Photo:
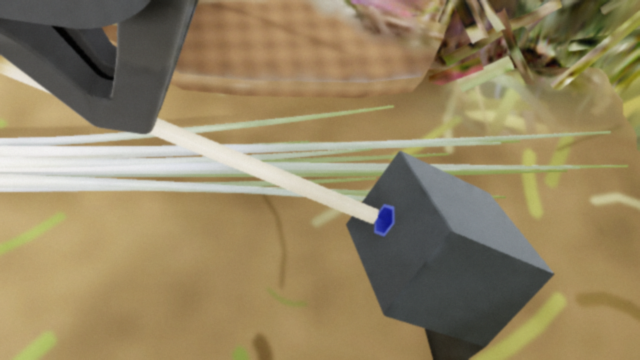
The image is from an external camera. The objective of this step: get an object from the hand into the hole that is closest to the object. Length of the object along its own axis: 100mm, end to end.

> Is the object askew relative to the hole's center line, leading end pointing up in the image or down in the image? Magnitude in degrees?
0°
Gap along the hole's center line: 3.5 mm
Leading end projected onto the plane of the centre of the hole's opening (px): [384, 220]
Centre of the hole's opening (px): [384, 219]
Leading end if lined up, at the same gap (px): [374, 216]
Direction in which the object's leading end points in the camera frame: [0.88, 0.37, 0.30]
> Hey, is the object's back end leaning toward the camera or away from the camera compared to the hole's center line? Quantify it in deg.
9° away
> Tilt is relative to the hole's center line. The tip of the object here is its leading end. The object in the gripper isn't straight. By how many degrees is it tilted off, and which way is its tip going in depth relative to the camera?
9°, tip toward the camera
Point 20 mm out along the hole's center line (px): [325, 196]
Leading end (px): [374, 216]
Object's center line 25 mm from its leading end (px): [293, 183]
